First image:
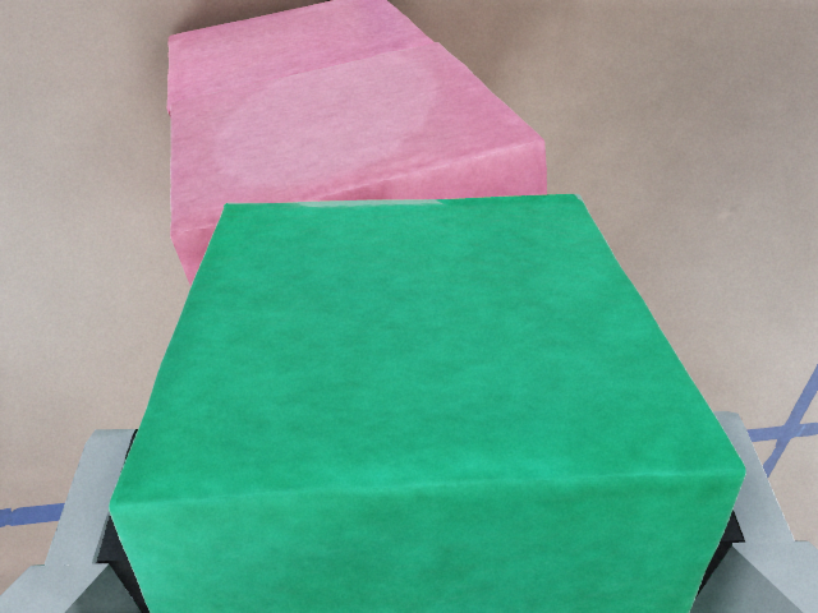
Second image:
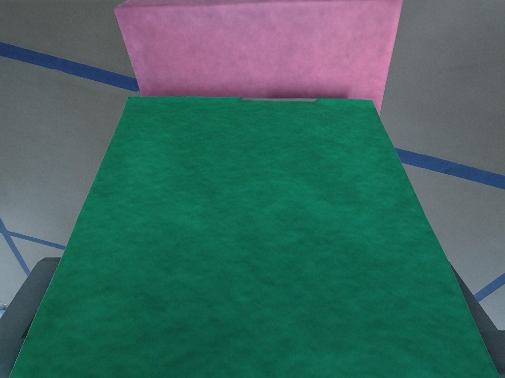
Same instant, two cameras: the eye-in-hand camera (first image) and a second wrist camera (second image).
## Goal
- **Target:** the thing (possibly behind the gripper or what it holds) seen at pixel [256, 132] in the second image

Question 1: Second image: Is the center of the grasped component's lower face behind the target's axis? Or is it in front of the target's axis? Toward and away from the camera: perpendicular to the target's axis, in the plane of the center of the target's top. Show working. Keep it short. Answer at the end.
The second image: leading end at (249, 192), target at (256, 132)
The first image: leading end at (405, 354), target at (393, 339)
Let g be the gap along the axis, d the offset away from the second image's camera, and s the offset to the right in the second image
s ≈ 2.7 mm
In the second image it looks 14.0 mm out along the axis: 0.59 g + 0.81 d - 0.02 s = 14.0
In the first image it looks 2.7 mm out along the axis: 0.64 g - 0.69 d - 0.34 s = 2.7
Solving: g = 13.6 mm, d = 7.4 mm
So: behind

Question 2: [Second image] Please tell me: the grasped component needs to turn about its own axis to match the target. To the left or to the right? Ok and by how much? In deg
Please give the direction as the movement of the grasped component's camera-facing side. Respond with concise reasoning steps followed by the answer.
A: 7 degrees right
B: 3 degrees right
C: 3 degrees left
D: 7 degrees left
Across its leading end, its midline runs from (149, 193) to (345, 192)
Matched to the target, that would run from (152, 201) to (347, 183)
So it's rolled about 7° to the right
So: D

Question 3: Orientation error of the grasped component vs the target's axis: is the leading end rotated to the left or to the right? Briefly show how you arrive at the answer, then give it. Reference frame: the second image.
Leading end at (249, 192)
30 mm back along its center line: (256, 314)
If it were straight, that would be at (215, 308)
The difference has a component of 40.6 px to the right
At about 5.61 px/mm, that's 40.6 / 5.61 = 7.2 mm
Its back end leans asin(7.2 / 30) = 14° that way, so its leading end points to the left
So: left
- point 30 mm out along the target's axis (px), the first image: (444, 468)
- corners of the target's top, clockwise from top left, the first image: (165, 233), (549, 139), (554, 415), (270, 499)
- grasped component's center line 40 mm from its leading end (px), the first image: (408, 591)
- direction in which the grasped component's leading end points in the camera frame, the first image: [-0.01, -0.56, 0.83]
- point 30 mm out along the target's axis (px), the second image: (226, 221)
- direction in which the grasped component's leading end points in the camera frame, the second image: [-0.05, -0.72, 0.69]
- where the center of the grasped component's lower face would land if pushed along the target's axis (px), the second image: (259, 157)
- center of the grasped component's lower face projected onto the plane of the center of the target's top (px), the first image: (384, 303)

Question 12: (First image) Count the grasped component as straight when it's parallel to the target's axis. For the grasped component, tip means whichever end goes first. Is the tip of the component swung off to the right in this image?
Yes.

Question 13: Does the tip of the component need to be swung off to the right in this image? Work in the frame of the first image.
No.

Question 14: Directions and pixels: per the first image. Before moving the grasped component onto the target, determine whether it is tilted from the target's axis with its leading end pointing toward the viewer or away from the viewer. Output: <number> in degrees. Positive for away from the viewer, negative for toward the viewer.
5

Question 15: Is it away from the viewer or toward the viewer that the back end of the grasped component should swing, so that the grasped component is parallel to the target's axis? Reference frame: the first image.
away
